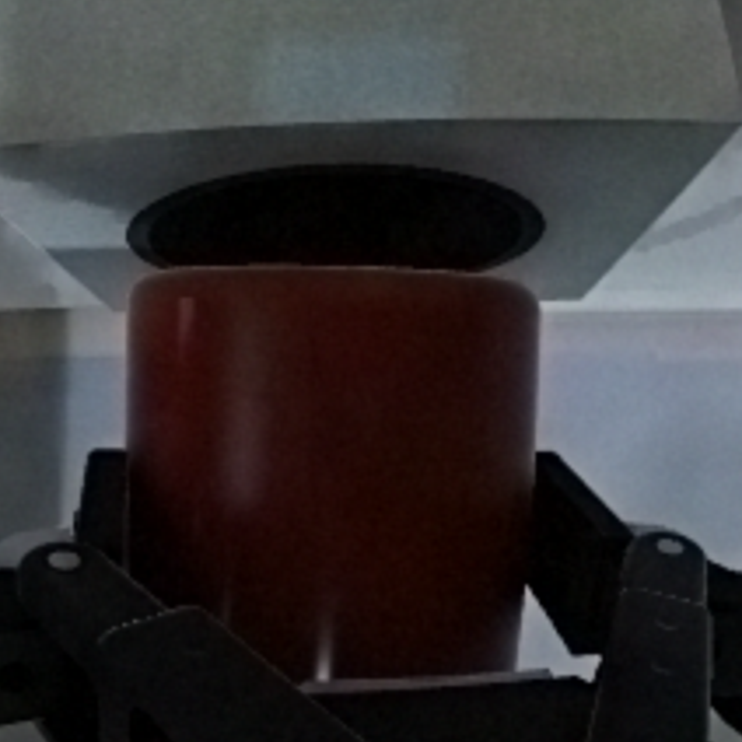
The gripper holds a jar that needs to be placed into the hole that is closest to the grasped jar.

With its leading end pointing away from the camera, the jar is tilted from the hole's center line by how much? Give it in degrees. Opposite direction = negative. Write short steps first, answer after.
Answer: If it were straight, the jar would be seen about 75° from end-on
It's seen about 87° from end-on
Its back end leans 87 - 75 = 12° away from the camera, so its leading end points towards the camera
Answer: -12
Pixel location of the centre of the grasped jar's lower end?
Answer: [334, 276]
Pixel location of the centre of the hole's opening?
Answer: [335, 241]
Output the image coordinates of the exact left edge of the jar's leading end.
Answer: [141, 273]
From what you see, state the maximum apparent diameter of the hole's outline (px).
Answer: 374 px
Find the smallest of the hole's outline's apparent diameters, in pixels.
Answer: 114 px
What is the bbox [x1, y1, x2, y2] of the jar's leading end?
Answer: [136, 263, 531, 285]
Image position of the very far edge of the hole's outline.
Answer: [337, 288]
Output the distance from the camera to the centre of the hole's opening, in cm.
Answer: 18.3 cm
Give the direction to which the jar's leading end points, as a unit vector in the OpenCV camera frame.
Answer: [0.02, -1.00, -0.06]
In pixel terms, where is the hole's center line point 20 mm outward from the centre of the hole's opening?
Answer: [338, 342]
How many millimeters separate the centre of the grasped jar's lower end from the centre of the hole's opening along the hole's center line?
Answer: 11.7 mm
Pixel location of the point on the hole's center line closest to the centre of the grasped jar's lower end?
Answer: [337, 299]
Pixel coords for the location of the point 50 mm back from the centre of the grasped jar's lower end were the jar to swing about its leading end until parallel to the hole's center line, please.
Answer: [338, 567]
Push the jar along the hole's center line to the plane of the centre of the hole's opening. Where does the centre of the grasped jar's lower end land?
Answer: [332, 212]
